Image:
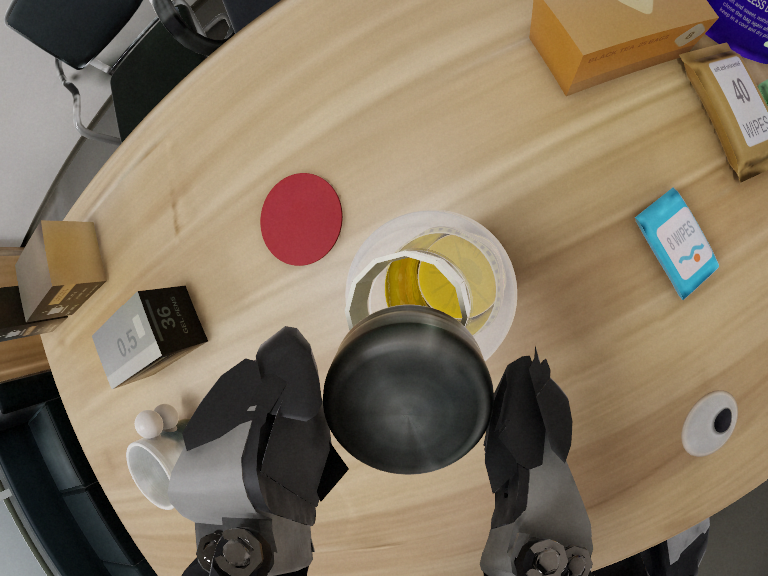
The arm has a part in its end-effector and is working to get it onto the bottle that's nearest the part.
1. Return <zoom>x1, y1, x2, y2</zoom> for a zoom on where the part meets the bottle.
<zoom>140, 156, 560, 576</zoom>
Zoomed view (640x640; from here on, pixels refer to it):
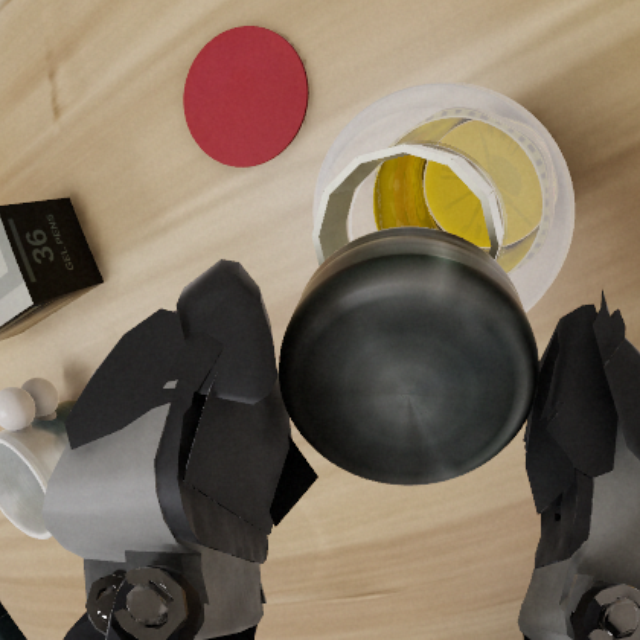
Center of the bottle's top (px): [401, 241]
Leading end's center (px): [409, 336]
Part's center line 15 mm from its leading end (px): [408, 378]
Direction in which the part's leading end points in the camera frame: [0.07, -0.22, 0.97]
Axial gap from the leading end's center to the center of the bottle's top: 5.7 mm
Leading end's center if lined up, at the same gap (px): [394, 246]
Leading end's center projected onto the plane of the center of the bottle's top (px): [416, 327]
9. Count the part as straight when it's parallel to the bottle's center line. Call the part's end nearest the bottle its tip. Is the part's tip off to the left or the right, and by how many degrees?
The left, 12°
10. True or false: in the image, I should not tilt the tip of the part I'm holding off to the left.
True
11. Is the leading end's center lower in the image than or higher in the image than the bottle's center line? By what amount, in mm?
Lower, 16.4 mm
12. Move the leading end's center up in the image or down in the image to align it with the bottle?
Up
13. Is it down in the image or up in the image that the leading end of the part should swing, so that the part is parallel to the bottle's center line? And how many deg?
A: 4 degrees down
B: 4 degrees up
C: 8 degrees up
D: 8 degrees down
D
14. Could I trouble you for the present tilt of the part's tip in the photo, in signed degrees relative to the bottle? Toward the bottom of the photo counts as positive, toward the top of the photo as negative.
-8°
